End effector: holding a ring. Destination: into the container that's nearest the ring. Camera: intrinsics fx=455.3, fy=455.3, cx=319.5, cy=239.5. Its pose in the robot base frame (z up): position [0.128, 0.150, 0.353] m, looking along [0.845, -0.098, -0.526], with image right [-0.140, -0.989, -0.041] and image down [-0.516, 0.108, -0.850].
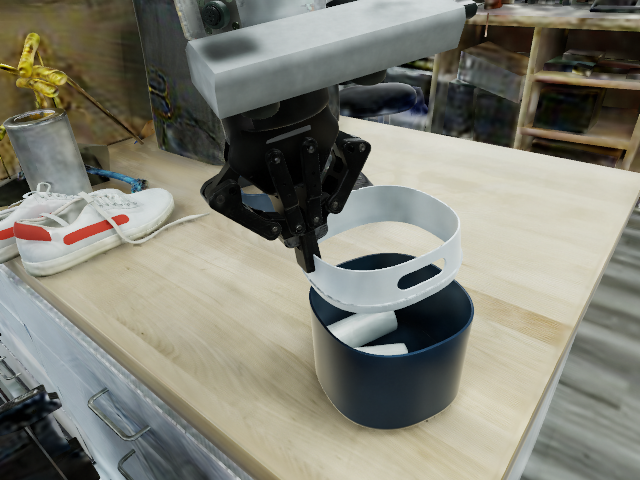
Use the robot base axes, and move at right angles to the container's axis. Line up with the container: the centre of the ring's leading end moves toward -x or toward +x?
-x

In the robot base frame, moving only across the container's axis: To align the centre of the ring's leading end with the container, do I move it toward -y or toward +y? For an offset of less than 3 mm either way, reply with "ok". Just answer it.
-y

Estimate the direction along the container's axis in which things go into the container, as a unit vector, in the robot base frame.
[0.00, 0.00, -1.00]

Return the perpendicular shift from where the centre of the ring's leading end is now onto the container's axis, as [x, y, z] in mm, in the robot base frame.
[-20.2, -4.9, 0.0]

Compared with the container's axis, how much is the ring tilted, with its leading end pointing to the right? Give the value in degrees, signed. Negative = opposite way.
6

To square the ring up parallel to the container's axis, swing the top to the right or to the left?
Right

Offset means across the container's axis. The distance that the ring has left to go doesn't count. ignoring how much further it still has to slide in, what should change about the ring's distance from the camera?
make it closer

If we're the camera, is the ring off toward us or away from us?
away from us

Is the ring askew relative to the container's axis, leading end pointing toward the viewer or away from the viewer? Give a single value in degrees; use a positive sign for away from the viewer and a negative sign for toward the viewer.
1

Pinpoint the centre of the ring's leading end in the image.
(378, 261)

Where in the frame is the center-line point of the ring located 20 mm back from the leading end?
(376, 242)

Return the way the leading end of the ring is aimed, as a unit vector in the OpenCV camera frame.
[0.14, 0.84, 0.53]

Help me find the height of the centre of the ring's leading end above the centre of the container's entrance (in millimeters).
25.9

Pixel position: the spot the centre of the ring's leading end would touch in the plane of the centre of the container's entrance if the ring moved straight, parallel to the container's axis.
(377, 284)
